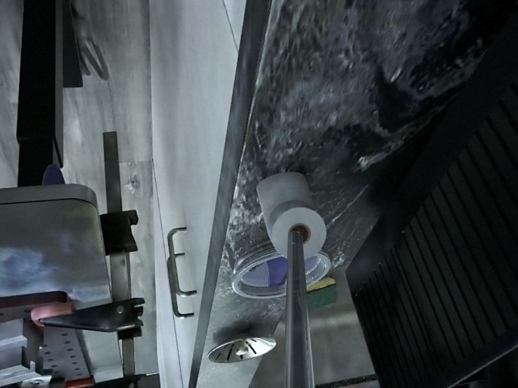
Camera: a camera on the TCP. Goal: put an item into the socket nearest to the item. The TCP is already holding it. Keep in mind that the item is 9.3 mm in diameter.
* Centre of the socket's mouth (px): (299, 234)
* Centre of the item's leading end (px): (295, 237)
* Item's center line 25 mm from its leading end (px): (295, 249)
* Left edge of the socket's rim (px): (289, 234)
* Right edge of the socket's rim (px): (308, 233)
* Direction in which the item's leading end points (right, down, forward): [0.06, -0.18, 0.98]
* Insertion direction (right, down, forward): [-0.13, -0.21, 0.97]
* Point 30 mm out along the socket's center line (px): (310, 248)
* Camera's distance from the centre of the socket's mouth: 33.8 cm
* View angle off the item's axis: 15 degrees
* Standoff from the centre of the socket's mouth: 7 mm
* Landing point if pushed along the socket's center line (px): (292, 234)
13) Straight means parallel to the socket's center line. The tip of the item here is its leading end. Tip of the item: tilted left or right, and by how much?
Right by 11°
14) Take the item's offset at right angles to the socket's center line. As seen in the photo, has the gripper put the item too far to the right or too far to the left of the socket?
It has put it too far to the left.
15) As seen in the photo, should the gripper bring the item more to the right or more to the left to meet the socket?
It should bring it more to the right.
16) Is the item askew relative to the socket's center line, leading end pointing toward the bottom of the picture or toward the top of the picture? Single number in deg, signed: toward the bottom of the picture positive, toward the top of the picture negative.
2
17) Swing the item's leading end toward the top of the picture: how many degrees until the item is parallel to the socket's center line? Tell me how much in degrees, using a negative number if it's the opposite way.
2
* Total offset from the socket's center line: 4 mm
